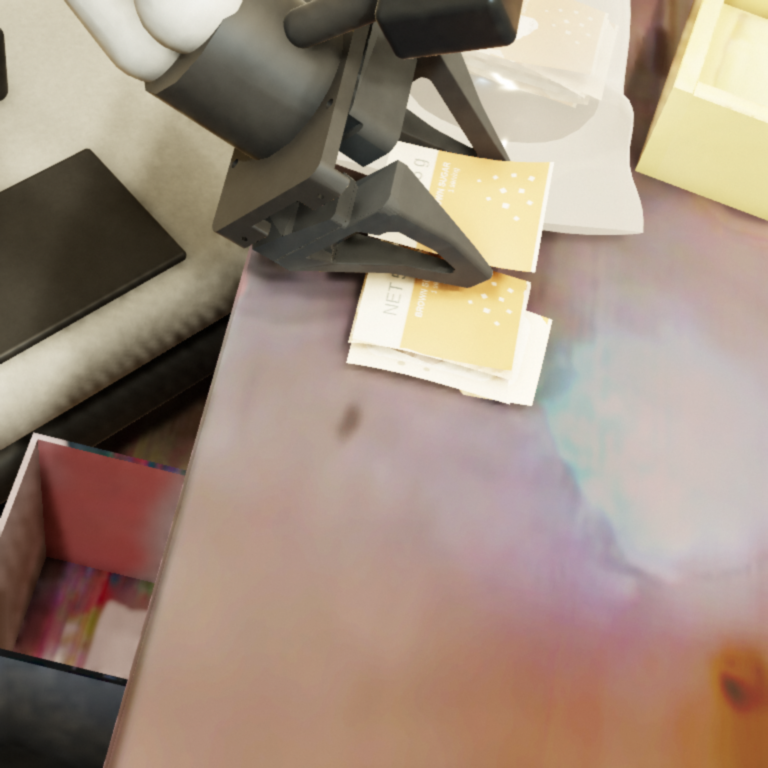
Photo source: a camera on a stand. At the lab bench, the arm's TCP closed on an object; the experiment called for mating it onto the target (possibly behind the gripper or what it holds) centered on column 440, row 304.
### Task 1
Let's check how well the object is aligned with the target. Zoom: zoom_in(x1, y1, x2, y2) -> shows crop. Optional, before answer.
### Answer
zoom_in(200, 80, 640, 520)
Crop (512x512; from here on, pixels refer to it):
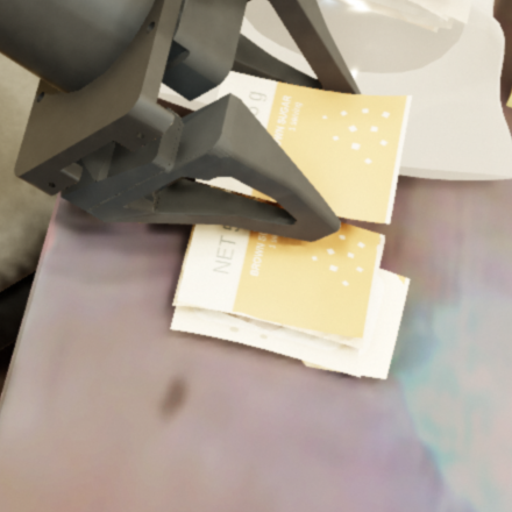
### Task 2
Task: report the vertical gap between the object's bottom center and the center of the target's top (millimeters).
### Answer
21.9 mm
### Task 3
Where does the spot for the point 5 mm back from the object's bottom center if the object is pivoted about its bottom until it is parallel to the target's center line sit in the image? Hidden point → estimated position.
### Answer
(305, 146)
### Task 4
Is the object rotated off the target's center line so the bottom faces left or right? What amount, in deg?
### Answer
right, 3.1 deg
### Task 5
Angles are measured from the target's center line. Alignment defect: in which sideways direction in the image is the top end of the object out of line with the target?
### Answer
Left
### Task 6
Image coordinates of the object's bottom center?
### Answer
(302, 156)
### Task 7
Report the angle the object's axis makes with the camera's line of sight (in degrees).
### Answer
36.0 deg
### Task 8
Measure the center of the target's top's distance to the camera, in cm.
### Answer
58.2 cm
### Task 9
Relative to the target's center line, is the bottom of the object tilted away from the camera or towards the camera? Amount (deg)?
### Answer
away, 5.1 deg
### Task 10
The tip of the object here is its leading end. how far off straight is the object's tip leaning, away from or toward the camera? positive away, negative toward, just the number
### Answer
+5.1°
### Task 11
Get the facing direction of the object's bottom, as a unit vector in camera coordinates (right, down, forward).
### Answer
[-0.08, 0.48, 0.87]
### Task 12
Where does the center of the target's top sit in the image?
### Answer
(279, 261)
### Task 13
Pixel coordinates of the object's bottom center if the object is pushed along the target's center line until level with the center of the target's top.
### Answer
(289, 195)
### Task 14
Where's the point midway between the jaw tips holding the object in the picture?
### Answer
(339, 170)
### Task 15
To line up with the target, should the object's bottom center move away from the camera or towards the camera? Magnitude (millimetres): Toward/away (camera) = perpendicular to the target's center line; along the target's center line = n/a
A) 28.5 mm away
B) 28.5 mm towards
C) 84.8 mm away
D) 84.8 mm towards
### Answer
B
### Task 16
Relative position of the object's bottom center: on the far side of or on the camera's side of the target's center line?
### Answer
far side
